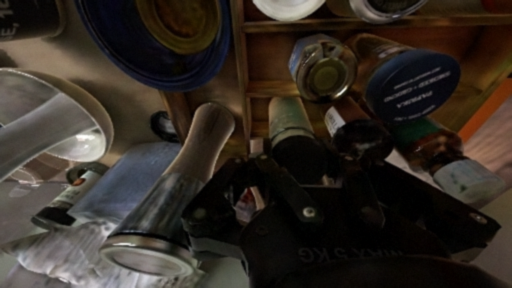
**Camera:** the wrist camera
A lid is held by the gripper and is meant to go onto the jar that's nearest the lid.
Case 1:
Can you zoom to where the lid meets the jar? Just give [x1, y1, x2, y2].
[260, 110, 360, 210]
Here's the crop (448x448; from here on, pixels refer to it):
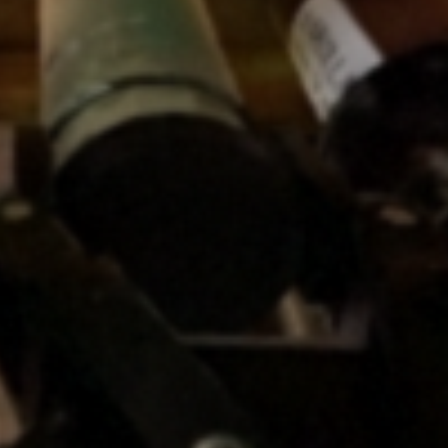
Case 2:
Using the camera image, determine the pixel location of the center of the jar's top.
(153, 195)
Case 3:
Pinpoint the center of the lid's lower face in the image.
(161, 223)
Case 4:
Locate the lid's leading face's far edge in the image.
(181, 316)
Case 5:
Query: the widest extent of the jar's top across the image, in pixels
210 px
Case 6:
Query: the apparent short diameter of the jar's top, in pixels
152 px
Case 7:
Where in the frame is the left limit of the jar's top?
(51, 213)
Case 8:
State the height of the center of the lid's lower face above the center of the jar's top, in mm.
8 mm
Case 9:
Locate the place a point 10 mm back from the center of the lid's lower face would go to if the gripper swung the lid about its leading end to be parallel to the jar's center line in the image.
(168, 259)
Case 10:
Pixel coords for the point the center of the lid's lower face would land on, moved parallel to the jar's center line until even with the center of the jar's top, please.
(156, 196)
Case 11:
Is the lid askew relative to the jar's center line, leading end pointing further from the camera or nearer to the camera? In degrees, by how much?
further, 10 degrees
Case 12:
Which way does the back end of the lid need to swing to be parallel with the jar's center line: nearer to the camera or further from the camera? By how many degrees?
further, 10 degrees
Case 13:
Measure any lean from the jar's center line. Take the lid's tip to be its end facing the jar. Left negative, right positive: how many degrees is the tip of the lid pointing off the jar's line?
-5°
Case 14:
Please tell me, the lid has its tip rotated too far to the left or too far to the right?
Too far to the left.
